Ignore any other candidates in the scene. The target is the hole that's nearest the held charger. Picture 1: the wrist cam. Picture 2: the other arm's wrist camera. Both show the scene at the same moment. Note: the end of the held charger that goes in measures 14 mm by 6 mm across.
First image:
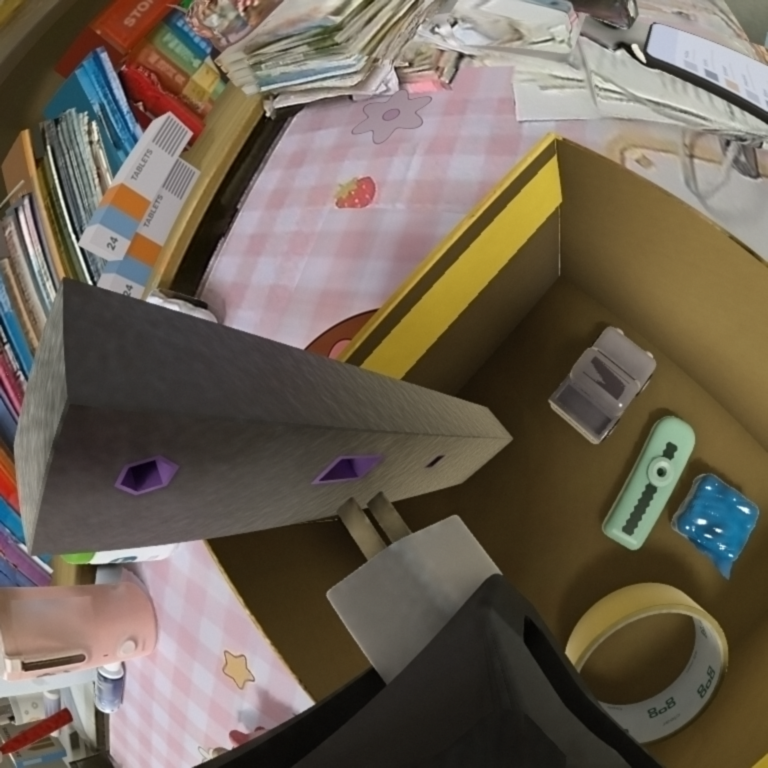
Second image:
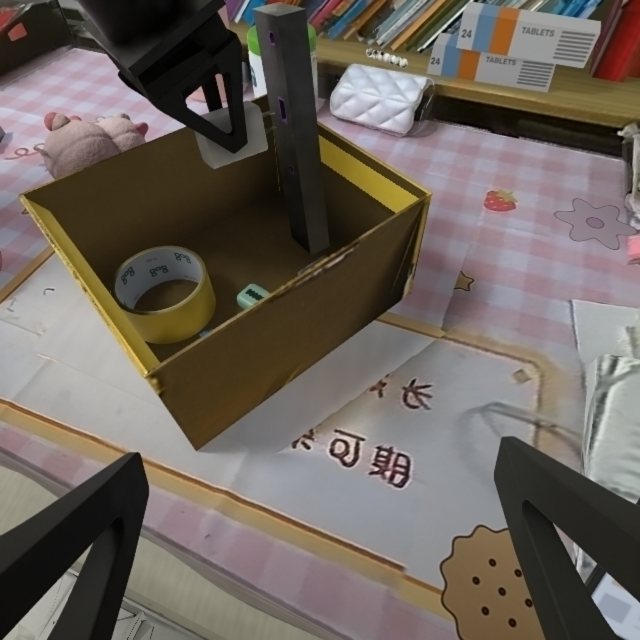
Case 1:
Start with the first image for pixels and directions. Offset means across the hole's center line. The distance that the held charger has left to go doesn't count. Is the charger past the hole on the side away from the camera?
Yes
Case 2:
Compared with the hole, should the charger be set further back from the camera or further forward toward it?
Further forward
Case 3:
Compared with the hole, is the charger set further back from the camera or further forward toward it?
Further back
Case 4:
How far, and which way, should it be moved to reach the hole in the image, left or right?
2.3 mm right
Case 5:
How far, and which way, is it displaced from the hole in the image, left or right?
2.3 mm left
